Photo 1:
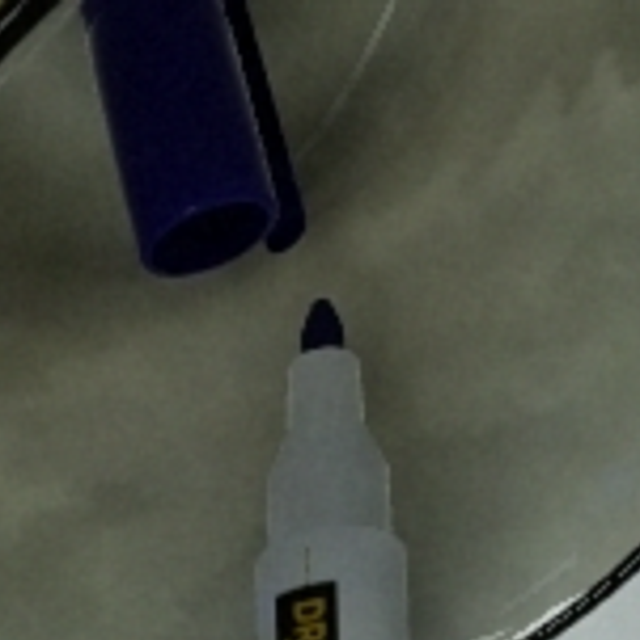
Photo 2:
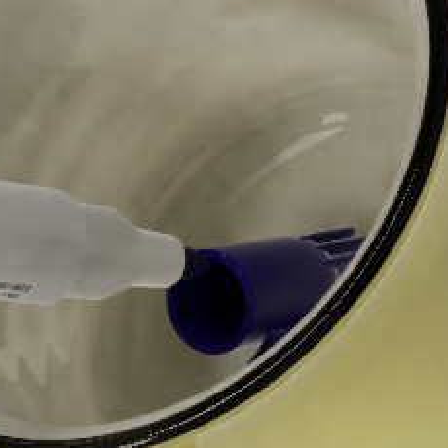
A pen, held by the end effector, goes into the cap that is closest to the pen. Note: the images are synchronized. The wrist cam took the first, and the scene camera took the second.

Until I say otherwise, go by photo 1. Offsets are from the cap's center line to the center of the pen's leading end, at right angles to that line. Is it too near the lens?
Yes
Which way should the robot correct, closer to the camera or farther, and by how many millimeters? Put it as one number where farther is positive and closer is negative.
+6.9 mm
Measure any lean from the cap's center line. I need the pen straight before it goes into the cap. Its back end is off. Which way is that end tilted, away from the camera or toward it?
Toward the camera.
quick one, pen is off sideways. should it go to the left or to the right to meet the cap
to the left
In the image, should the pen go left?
Yes
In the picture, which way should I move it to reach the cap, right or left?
left
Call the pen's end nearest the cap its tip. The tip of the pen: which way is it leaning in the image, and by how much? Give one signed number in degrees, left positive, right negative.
-11°
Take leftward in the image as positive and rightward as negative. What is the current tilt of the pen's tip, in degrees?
-11°
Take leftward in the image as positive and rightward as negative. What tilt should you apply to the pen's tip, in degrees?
11°
